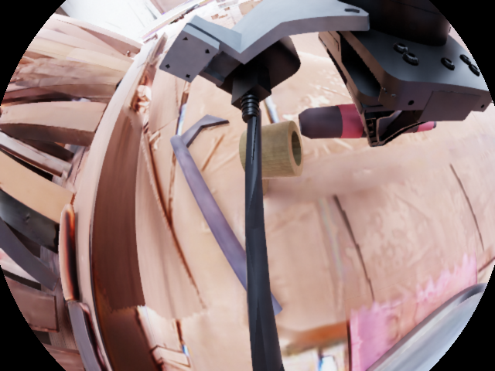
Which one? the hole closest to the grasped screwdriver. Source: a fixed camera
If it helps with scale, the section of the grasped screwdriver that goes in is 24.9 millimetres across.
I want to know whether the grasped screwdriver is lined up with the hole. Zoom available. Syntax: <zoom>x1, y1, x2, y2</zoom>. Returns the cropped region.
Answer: <zoom>240, 50, 410, 220</zoom>
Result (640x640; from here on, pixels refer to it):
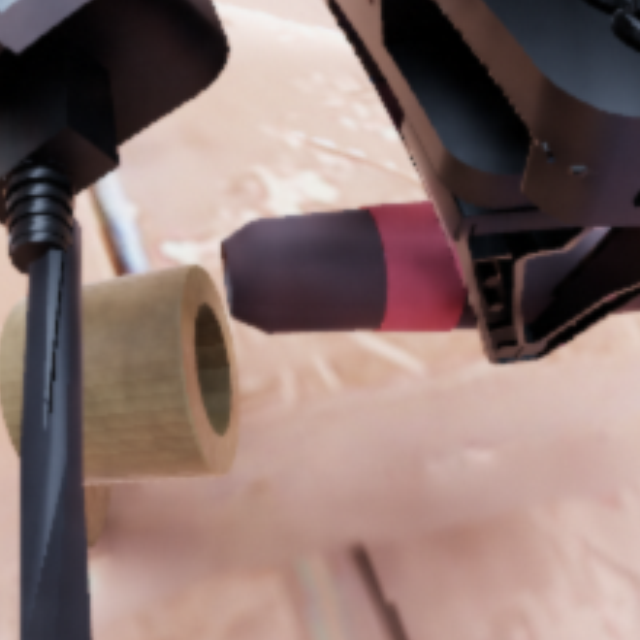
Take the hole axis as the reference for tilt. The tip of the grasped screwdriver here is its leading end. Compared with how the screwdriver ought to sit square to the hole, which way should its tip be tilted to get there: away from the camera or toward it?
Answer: Away from the camera
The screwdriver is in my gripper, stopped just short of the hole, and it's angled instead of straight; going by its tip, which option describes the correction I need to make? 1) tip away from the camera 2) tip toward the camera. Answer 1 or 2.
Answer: 1
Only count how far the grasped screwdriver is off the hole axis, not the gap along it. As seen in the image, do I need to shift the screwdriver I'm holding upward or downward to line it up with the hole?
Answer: downward
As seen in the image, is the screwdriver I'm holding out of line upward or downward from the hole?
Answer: upward
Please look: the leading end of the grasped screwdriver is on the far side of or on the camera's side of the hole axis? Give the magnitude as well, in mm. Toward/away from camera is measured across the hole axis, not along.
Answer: Can't tell exactly from this view: somewhere between 3.0 mm to the camera's side and 8.0 mm to the far side. A closer look or another angle would help.
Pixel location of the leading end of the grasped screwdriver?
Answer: (226, 279)
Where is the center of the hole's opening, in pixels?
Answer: (214, 369)
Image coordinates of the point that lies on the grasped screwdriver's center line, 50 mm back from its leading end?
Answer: (453, 266)
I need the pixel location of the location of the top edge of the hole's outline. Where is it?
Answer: (204, 301)
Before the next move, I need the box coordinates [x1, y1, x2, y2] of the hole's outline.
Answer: [194, 303, 231, 435]
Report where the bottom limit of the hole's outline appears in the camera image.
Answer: (223, 435)
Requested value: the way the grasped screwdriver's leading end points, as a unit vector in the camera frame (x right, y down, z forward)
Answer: [-0.97, 0.08, 0.24]
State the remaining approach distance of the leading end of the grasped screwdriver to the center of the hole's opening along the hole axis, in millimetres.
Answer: 5.7 mm
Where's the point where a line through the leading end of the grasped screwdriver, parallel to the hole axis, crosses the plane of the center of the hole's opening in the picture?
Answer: (200, 283)
